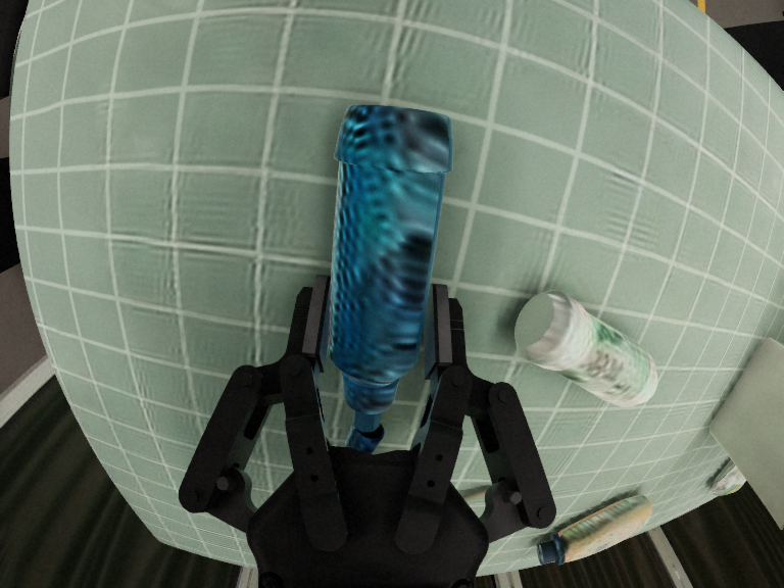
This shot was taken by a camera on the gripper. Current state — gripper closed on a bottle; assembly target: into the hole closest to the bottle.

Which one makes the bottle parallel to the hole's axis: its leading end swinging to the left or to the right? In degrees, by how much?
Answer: 13.5 degrees left
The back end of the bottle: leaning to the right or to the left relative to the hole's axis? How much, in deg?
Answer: 13.5 degrees left
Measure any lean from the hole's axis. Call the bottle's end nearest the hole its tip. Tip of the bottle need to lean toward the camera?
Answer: Yes
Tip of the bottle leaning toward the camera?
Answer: No
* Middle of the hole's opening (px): (369, 427)
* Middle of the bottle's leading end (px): (366, 422)
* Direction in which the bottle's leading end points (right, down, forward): [-0.11, 0.88, 0.47]
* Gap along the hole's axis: 3.1 mm
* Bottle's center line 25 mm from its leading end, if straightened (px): (382, 390)
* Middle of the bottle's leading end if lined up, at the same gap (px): (371, 423)
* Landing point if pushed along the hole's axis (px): (364, 426)
